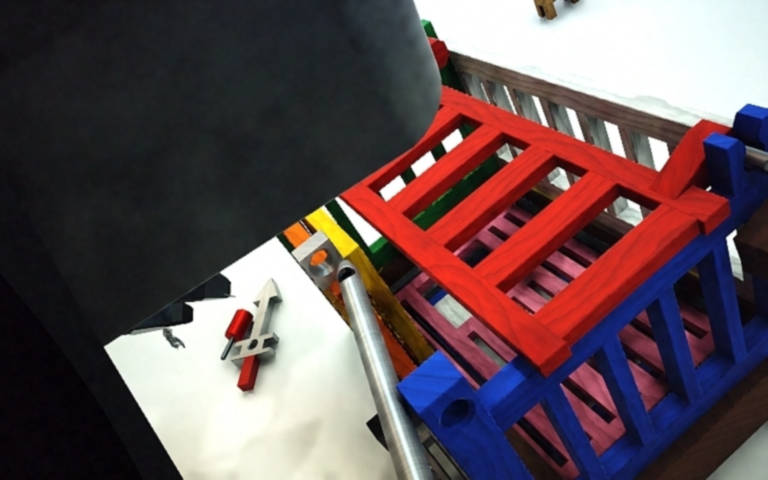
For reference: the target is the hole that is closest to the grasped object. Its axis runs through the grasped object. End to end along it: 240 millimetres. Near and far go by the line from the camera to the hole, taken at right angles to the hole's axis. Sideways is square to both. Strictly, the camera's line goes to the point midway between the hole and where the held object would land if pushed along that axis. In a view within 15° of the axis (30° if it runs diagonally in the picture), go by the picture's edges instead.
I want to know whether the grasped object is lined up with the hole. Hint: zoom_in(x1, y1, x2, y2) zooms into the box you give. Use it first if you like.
zoom_in(270, 210, 390, 330)
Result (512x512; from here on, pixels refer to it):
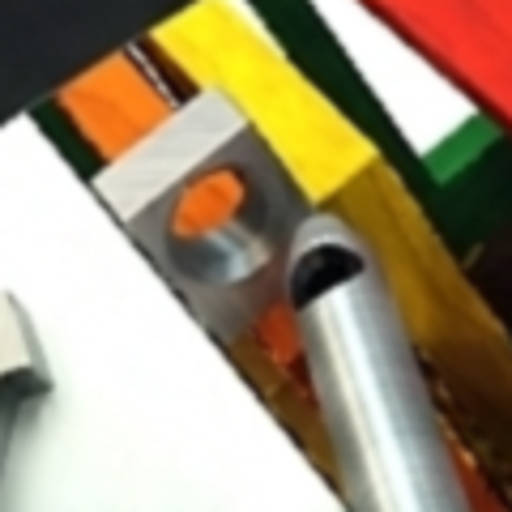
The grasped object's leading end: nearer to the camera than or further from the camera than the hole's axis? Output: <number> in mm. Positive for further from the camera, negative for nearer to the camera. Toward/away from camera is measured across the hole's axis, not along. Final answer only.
-0.3
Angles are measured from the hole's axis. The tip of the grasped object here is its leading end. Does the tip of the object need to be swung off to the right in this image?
No.
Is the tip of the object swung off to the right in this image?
Yes.
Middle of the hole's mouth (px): (226, 223)
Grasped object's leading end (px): (320, 236)
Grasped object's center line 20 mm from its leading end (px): (367, 377)
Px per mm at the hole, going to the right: 11.8
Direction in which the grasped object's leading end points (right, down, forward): [-0.23, -0.50, 0.83]
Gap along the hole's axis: 10.7 mm
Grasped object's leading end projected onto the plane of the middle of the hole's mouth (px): (269, 181)
